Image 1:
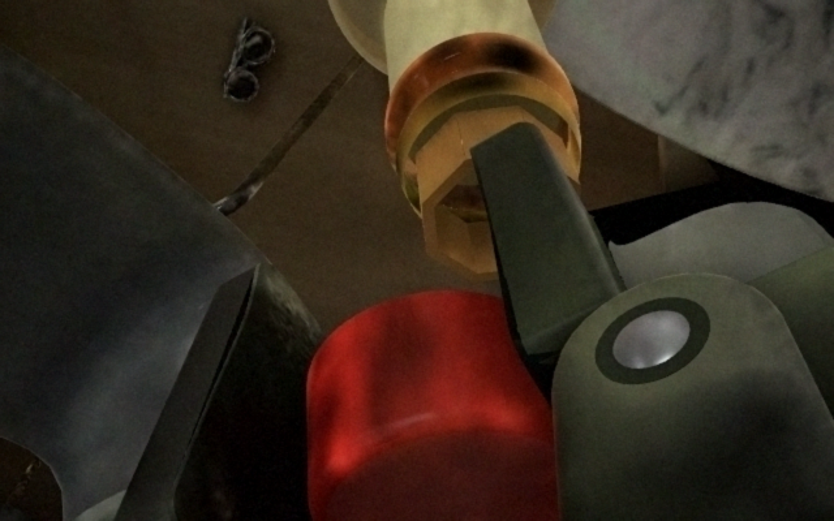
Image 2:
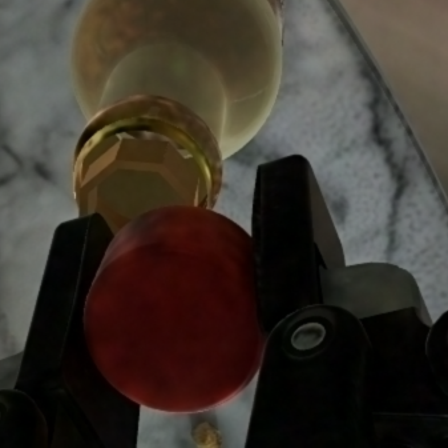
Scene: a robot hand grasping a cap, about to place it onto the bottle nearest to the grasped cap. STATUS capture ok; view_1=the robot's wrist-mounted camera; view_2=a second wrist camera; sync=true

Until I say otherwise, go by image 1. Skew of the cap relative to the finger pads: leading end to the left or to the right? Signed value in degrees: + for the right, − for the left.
1.9

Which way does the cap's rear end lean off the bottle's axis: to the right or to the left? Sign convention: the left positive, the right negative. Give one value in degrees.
-1.5

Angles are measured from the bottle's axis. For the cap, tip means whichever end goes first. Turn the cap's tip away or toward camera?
away

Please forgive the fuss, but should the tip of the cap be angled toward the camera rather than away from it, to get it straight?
No

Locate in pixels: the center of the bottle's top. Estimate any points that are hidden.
(502, 221)

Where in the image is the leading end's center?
(436, 382)

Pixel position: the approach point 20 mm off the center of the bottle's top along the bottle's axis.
(533, 345)

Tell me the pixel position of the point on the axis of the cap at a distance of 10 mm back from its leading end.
(450, 472)

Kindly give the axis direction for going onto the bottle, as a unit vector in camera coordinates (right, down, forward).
[-0.07, -0.65, 0.76]

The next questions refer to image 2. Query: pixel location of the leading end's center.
(186, 286)

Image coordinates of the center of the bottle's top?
(135, 215)

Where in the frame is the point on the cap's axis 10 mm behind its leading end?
(177, 318)

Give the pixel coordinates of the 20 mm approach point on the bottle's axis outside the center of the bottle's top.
(119, 271)

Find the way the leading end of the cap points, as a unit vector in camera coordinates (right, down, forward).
[0.12, -0.31, 0.94]

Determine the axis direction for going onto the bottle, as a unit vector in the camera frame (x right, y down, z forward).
[0.10, -0.33, 0.94]

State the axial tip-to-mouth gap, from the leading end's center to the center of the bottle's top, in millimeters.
23 mm

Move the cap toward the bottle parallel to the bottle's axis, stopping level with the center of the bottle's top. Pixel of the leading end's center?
(198, 219)

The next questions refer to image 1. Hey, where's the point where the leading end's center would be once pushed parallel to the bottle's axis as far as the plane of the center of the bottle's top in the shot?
(418, 232)

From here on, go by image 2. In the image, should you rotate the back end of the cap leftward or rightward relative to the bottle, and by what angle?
Rightward, 1.9°

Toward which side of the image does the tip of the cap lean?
Right

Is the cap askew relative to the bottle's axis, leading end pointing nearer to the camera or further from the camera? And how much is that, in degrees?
Further, 1.1 deg
